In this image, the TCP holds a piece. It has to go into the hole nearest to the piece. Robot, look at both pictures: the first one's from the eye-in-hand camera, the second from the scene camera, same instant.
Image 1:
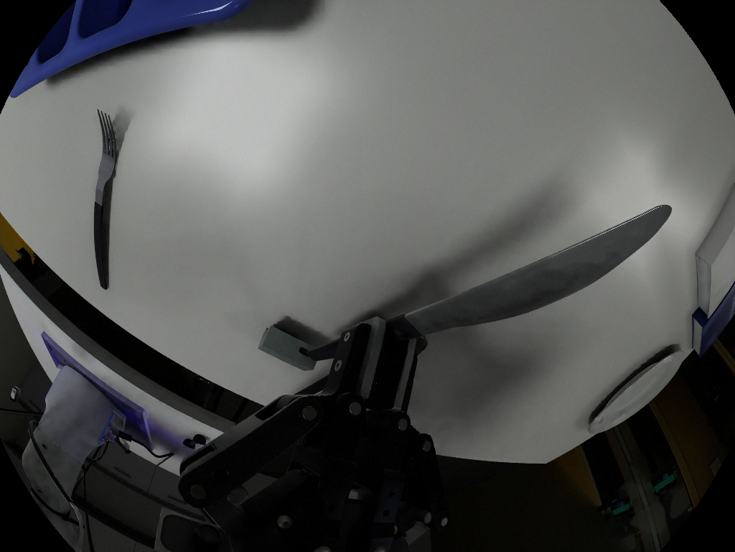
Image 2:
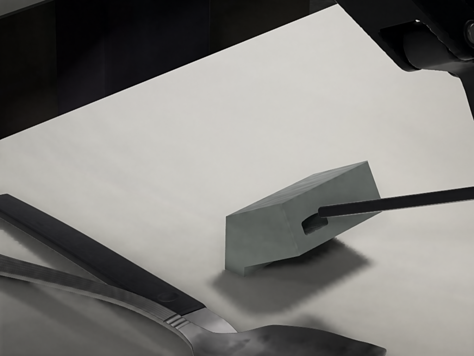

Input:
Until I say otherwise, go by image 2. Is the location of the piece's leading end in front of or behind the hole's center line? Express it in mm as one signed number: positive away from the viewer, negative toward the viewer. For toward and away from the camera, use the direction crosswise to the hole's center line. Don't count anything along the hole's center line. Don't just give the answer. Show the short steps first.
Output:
Image 2: leading end at (327, 211), hole at (314, 222)
Image 1: leading end at (311, 356), hole at (306, 352)
Let g be the gap along the axis, d the offset away from image 2's camera, and s the offset downward in image 2
s ≈ -2.5 mm
In image 2 it looks 4.6 mm out along the axis: 0.72 g + 0.69 d = 4.6
In image 1 it looks 2.8 mm out along the axis: 0.32 g - 0.59 d + 0.74 s = 2.8
Solving: g = 9.2 mm, d = -2.9 mm
So: -2.9
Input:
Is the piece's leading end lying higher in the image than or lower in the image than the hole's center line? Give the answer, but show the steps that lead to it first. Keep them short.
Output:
Leading end at (327, 211), hole at (314, 222)
Gap along the axis ≈ 9.2 mm
Pushed straight in, it lands at (306, 216)
Its miss has a component of 8.0 px toward the top of the picture
Scale that way ≈ 3.16 px/mm
Offset = 8.0 / 3.16 = 2.5 mm
So: Higher
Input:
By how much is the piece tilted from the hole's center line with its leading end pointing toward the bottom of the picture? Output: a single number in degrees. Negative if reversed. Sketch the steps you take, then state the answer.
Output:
Leading end at (327, 211)
50 mm back along its center line: (444, 195)
If it were straight, that would be at (448, 183)
The difference has a component of 11.2 px toward the bottom of the picture
At about 3.43 px/mm, that's 11.2 / 3.43 = 3.3 mm
Its tail end leans asin(3.3 / 50) = 4° that way, so its leading end points toward the top of the picture
So: -4
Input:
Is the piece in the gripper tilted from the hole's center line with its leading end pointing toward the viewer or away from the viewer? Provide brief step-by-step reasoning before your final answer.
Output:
If it were straight, the piece would be seen about 47° from end-on
It's seen about 44° from end-on
Its tail end leans 47 - 44 = 3° toward the viewer, so its leading end points away from the viewer
So: Away
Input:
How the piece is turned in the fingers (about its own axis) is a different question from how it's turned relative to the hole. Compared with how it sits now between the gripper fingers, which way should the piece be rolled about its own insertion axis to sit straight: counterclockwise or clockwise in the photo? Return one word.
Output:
counterclockwise
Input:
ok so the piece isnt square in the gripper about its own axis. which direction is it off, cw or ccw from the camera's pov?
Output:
cw
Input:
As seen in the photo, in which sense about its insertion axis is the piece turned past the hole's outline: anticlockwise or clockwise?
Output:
clockwise
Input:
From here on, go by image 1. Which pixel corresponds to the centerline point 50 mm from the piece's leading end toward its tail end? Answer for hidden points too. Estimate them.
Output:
(343, 347)
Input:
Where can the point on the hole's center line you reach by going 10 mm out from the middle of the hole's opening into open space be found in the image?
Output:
(309, 351)
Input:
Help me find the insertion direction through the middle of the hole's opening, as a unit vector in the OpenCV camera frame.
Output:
[-0.50, 0.34, 0.80]
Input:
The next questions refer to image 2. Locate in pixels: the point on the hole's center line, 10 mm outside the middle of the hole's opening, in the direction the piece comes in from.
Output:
(337, 217)
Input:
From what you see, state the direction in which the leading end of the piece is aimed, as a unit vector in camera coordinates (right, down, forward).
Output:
[-0.65, 0.10, 0.76]
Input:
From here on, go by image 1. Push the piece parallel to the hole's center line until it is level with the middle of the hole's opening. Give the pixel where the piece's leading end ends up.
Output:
(307, 357)
